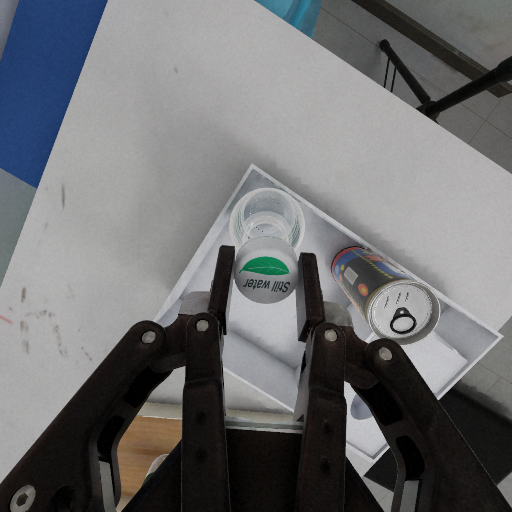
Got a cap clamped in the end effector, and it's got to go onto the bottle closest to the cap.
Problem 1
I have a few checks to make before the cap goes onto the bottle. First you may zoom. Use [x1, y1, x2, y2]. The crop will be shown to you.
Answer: [190, 170, 350, 330]
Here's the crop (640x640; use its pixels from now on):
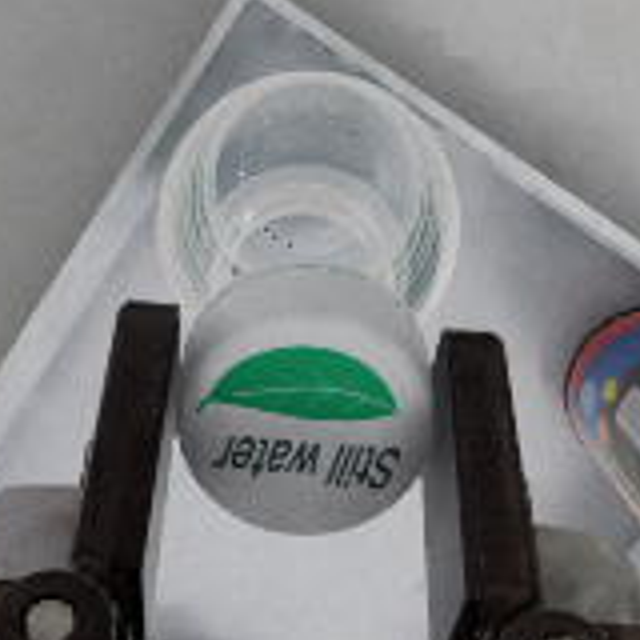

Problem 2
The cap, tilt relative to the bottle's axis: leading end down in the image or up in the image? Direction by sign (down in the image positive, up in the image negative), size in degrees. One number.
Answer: -11

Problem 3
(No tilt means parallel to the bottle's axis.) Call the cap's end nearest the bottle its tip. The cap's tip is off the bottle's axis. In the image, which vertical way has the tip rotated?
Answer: Up

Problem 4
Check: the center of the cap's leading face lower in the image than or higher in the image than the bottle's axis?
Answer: lower

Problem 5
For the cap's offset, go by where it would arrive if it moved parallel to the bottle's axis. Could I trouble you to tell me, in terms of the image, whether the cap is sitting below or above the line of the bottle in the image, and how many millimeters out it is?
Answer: Below, 9.6 mm
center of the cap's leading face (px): (304, 372)
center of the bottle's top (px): (300, 293)
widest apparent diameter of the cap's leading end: 246 px
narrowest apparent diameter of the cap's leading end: 219 px
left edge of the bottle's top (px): (206, 292)
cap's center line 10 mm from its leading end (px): (305, 407)
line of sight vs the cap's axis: 26 degrees
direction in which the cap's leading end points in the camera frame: [0.03, -0.42, 0.91]

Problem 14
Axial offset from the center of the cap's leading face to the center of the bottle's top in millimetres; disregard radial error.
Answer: Unclear from nearly end-on: roughly 0 to 16 mm. A side view would help.
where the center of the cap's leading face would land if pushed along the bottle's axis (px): (305, 362)
